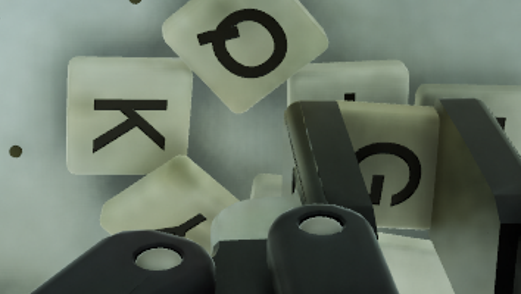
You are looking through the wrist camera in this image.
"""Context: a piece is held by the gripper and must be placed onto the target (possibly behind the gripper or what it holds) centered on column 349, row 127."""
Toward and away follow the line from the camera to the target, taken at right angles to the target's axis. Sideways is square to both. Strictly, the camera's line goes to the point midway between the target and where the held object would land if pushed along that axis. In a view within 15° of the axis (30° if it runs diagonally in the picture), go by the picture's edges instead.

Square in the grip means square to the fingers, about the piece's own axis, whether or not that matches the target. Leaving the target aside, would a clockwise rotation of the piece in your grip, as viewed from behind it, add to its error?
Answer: Yes
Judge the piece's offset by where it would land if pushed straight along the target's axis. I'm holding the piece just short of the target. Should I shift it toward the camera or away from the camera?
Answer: I should shift it toward the camera.
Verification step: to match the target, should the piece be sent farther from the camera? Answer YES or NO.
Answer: NO
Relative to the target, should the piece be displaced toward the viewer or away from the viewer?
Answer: Toward the viewer
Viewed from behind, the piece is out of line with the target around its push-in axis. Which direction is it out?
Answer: Clockwise
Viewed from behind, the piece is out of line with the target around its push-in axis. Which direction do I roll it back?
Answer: Counterclockwise
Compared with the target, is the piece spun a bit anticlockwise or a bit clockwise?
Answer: clockwise
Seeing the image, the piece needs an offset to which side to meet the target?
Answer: The left
